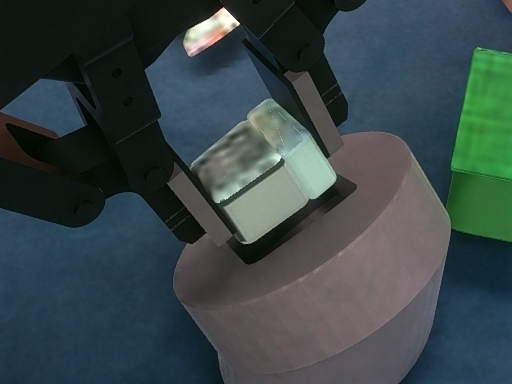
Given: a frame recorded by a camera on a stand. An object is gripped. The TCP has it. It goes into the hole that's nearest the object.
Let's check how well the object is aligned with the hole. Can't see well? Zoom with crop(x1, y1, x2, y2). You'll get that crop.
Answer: crop(140, 90, 390, 340)
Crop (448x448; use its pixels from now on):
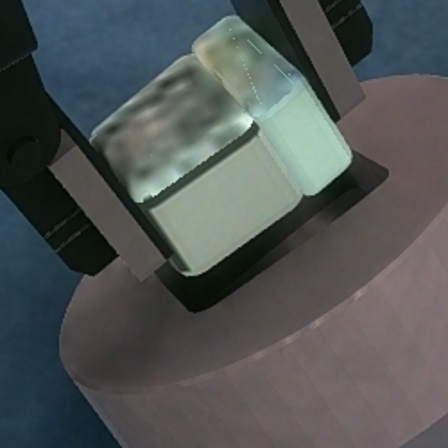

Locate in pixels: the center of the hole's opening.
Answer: (264, 222)

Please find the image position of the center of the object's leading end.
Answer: (244, 189)

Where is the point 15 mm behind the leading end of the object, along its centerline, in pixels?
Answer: (201, 129)

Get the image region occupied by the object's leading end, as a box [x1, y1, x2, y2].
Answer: [148, 95, 355, 280]

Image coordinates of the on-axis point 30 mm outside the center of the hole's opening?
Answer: (166, 74)

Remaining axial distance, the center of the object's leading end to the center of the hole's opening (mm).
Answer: 6.8 mm

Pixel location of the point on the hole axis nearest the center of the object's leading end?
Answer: (243, 190)

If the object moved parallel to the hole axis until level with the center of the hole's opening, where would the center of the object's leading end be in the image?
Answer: (265, 222)

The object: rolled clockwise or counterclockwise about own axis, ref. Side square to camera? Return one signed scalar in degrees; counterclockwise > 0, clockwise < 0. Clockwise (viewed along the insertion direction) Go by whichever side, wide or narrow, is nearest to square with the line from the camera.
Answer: 4.5

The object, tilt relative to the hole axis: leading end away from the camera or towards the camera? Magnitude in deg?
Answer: 18.1° away

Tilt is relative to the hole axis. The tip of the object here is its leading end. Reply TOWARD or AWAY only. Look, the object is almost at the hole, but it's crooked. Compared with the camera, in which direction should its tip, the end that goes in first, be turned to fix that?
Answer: TOWARD

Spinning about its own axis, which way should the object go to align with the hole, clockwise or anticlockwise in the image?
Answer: It should go anticlockwise.

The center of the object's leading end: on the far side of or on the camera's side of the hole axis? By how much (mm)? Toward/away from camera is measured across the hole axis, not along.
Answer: 0.0 mm
